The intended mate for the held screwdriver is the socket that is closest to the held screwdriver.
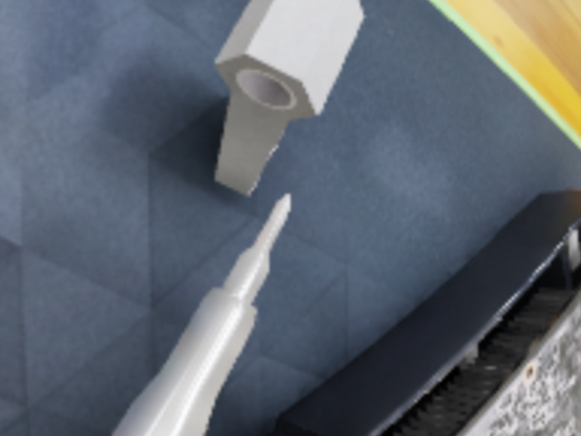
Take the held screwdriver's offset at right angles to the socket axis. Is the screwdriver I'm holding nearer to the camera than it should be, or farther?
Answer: It's nearer than it should be.
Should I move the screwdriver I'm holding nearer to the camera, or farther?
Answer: I should move it farther.
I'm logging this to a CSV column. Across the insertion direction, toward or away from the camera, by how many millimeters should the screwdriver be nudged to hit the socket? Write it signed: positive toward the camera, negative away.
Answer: -2.9
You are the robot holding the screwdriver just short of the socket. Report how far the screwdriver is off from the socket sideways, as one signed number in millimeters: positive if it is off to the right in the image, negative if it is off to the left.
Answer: +9.1 mm
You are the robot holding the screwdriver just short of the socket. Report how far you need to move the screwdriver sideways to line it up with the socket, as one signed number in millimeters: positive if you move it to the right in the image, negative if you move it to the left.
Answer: -9.1 mm
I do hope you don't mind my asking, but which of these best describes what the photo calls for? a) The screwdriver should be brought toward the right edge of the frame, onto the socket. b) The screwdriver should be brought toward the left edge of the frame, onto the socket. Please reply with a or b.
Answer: b
